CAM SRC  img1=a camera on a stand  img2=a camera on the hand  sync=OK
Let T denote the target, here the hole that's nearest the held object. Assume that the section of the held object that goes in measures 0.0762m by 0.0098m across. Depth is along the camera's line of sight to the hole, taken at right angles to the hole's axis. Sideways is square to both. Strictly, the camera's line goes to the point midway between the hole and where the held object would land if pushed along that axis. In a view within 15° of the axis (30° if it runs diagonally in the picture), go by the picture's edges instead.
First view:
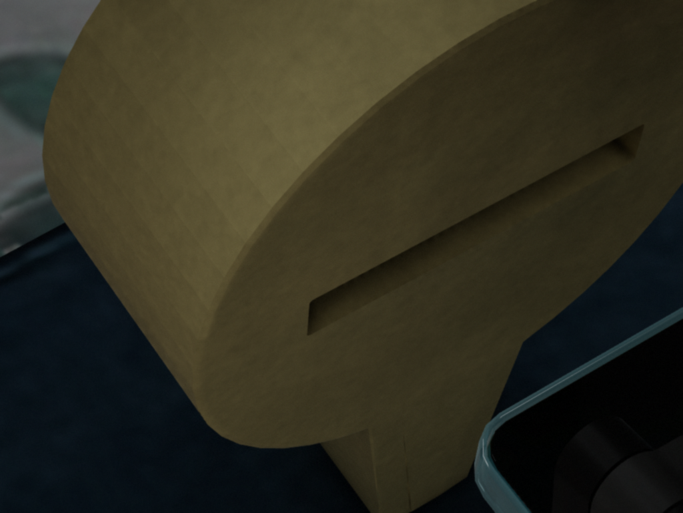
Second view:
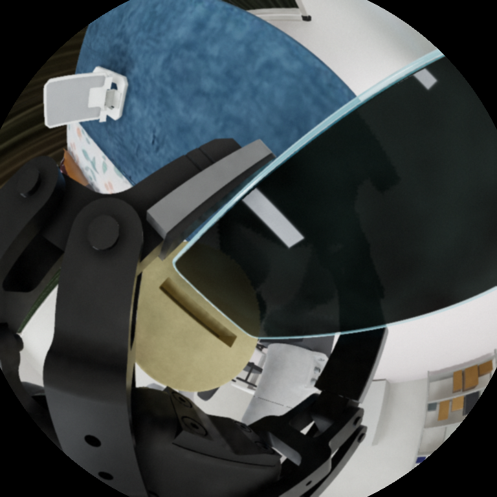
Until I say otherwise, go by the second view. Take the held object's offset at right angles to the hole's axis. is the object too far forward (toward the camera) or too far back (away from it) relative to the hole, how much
too far forward, 2.3 mm

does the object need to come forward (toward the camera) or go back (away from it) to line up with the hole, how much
back, 2.3 mm

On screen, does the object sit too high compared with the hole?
Yes

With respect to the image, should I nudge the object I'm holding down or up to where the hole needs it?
down
